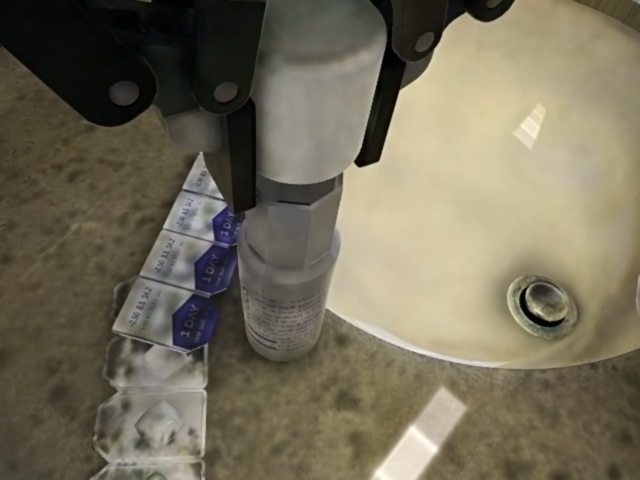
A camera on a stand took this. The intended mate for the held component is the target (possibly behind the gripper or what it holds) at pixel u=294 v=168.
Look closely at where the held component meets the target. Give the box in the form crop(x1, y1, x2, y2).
crop(120, 0, 400, 280)
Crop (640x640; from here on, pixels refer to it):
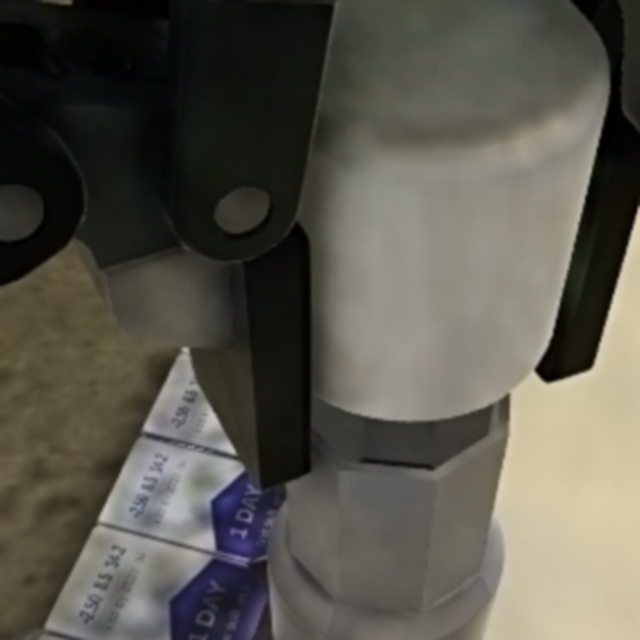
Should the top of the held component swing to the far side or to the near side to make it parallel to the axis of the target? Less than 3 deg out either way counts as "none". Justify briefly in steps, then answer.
If it were straight, the held component would be seen about 44° from end-on
It's seen about 44° from end-on
Its top leans 44 - 44 = 0°
Final answer: none
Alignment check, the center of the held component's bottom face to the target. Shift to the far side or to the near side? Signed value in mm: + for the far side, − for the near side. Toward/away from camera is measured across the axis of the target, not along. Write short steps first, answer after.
Leading end at x=406, y=317, target at x=399, y=385
Gap along the axis ≈ 7.5 mm
Pushed straight on, it lands at x=403, y=360
Its miss has a component of 26.2 px to the far side
Scale that way ≈ 6.0 px/mm
Offset = 26.2 / 6.0 = 4.4 mm
Final answer: -4.4
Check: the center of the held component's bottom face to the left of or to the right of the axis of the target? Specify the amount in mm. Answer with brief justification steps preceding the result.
Leading end at x=406, y=317, target at x=399, y=385
Gap along the axis ≈ 7.5 mm
Pushed straight on, it lands at x=403, y=360
Its miss has a component of 2.2 px right
Scale that way ≈ 7.95 px/mm
Offset = 2.2 / 7.95 = 0.3 mm
Final answer: 0.3 mm right
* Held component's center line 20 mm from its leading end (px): x=415, y=185
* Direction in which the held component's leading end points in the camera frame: [-0.09, 0.52, 0.85]
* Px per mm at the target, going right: 8.0
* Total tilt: 1 deg
